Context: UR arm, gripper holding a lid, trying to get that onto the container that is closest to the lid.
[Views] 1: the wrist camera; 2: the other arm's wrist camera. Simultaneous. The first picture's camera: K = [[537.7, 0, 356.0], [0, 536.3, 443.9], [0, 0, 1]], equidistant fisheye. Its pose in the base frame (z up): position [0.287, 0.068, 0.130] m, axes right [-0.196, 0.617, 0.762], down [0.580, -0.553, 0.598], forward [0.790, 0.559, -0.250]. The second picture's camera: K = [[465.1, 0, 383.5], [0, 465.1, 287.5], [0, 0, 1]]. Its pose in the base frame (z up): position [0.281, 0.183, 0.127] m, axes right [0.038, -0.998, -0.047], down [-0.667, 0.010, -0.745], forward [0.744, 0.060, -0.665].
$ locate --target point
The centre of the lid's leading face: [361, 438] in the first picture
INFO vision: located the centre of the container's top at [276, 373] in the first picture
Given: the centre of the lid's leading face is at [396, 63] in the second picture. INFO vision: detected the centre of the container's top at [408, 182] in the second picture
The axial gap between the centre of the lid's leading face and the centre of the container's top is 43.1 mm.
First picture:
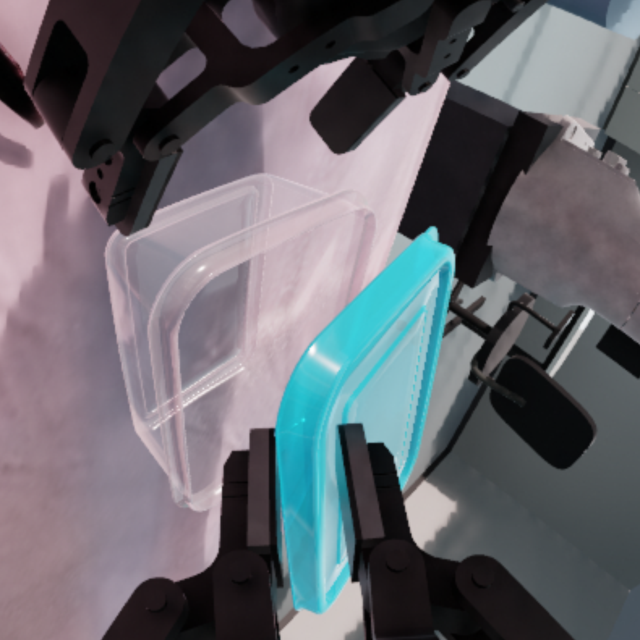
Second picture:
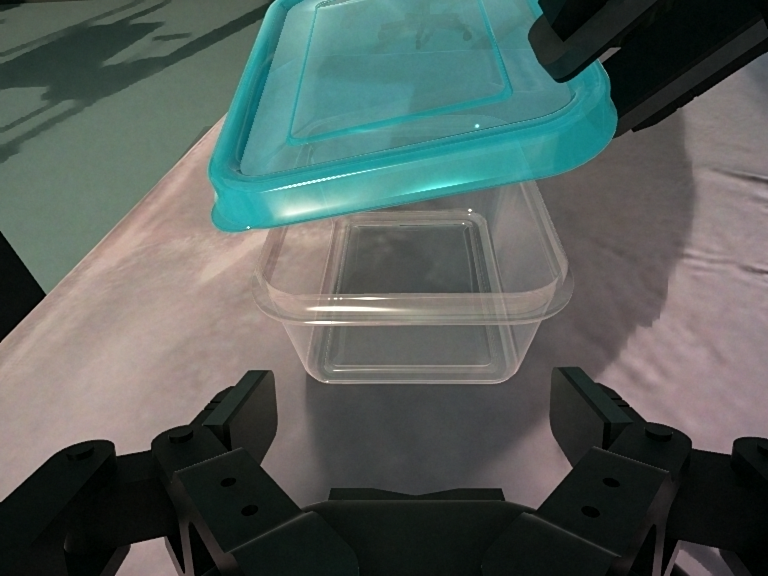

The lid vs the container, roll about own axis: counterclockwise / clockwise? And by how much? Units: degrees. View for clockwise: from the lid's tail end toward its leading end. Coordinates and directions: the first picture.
0.9° counterclockwise

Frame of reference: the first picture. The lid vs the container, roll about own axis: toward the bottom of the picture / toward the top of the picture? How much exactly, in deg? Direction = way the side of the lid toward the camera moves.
0.9° down

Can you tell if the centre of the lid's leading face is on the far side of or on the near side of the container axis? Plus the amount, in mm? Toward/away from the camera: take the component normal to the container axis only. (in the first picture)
5.8 mm to the far side

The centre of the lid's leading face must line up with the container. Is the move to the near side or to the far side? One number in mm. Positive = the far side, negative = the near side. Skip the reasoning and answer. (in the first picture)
-5.8

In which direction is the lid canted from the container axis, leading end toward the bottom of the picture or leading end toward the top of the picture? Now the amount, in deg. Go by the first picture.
14.2° down

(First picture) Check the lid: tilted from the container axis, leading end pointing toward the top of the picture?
no
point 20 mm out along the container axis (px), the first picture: [313, 401]
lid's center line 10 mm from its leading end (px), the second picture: [390, 33]
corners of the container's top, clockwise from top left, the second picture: [310, 119], [508, 112], [585, 296], [239, 299]
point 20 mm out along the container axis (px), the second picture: [407, 133]
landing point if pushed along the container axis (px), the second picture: [399, 177]
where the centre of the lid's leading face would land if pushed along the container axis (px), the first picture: [281, 376]

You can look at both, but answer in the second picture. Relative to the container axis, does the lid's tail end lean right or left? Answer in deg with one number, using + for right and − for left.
-10.7

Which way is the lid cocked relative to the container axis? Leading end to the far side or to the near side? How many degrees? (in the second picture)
9.6° to the far side

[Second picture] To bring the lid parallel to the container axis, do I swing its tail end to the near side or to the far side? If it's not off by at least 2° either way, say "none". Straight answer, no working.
far side
